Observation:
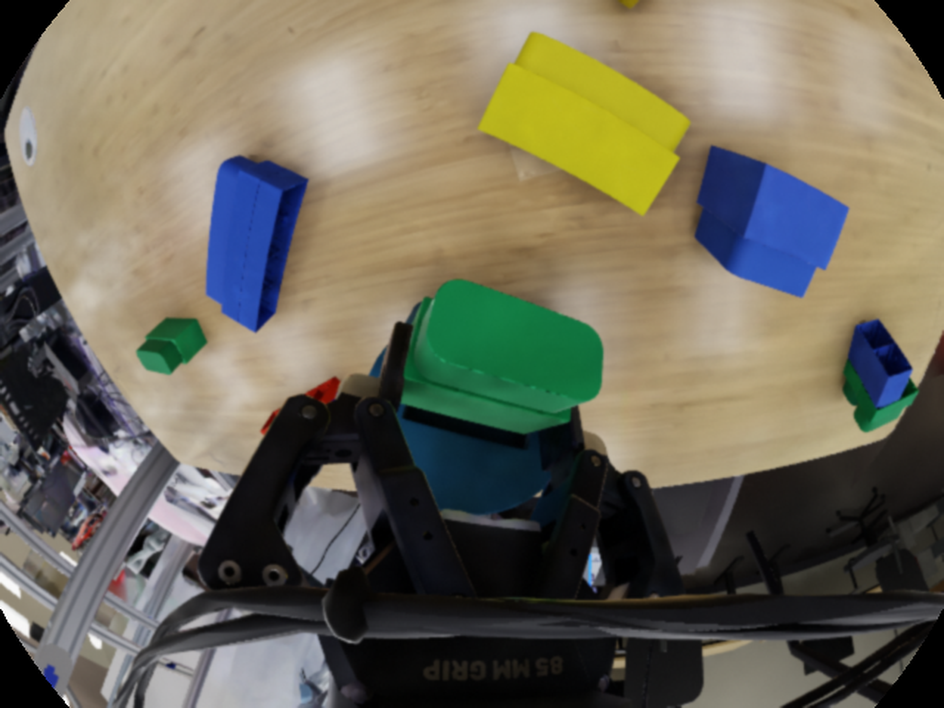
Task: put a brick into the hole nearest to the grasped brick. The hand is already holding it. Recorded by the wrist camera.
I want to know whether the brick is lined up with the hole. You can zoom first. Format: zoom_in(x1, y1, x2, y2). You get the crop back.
zoom_in(300, 240, 560, 500)
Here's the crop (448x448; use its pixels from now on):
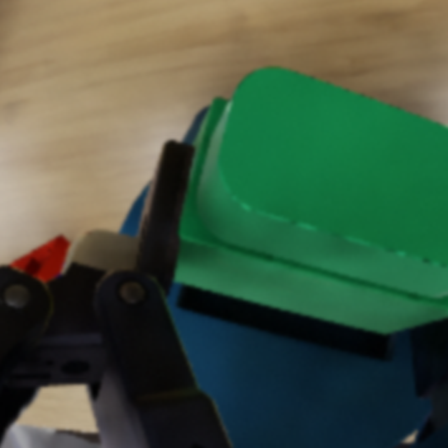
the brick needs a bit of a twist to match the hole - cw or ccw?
cw
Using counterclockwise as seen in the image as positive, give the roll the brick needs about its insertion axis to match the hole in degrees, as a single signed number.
-3.7
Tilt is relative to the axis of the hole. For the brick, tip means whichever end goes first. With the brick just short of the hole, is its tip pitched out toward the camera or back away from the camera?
Back away from the camera
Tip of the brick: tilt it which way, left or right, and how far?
13.3° to the right
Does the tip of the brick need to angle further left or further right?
Further right
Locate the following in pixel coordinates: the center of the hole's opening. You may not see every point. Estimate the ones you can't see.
(296, 282)
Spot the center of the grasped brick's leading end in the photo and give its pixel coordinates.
(287, 249)
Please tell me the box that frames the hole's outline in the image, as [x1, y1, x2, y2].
[174, 204, 410, 362]
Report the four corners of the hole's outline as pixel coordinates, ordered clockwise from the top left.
(206, 204), (410, 258), (392, 362), (174, 306)
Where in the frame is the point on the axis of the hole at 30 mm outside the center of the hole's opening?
(310, 246)
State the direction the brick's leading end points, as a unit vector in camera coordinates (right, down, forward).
[-0.32, 0.31, 0.90]
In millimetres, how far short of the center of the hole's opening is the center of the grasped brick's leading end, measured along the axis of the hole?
27 mm
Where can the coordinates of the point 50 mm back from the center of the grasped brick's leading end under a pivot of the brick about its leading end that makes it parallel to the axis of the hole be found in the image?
(315, 154)
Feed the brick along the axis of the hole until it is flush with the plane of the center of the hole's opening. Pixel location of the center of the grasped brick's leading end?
(278, 281)
